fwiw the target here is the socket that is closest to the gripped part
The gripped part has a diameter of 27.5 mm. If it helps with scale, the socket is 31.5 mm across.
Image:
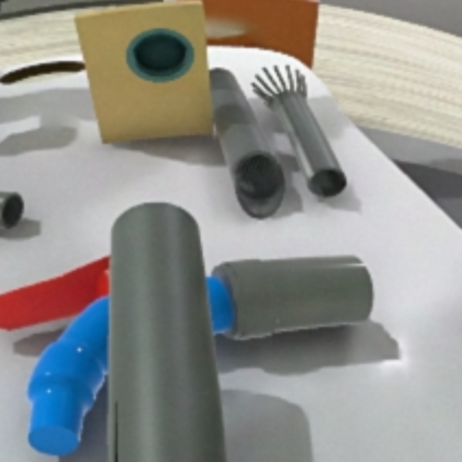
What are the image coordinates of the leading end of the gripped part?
(155, 235)
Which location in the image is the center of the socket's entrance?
(160, 55)
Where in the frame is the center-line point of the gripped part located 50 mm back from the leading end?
(161, 344)
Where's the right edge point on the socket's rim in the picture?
(187, 55)
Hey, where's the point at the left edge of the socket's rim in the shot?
(132, 56)
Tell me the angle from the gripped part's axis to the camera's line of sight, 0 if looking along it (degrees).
37 degrees
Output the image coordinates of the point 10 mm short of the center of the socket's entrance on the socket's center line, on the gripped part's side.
(160, 58)
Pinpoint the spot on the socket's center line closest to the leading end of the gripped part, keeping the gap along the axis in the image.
(169, 209)
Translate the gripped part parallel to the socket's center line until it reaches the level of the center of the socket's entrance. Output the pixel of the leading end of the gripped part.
(152, 69)
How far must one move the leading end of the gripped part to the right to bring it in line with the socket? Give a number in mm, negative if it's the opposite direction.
4.5
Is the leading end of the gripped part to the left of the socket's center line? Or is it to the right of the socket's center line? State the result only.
Left
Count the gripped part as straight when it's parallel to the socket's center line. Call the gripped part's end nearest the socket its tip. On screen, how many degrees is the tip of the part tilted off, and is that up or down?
5°, up
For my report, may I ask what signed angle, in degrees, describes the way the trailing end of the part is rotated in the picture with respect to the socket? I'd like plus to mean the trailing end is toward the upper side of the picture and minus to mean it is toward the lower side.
-5°
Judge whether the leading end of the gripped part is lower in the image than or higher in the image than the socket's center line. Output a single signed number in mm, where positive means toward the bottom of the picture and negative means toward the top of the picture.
9.9
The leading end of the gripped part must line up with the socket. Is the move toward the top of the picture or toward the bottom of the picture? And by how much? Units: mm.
Up, 9.9 mm
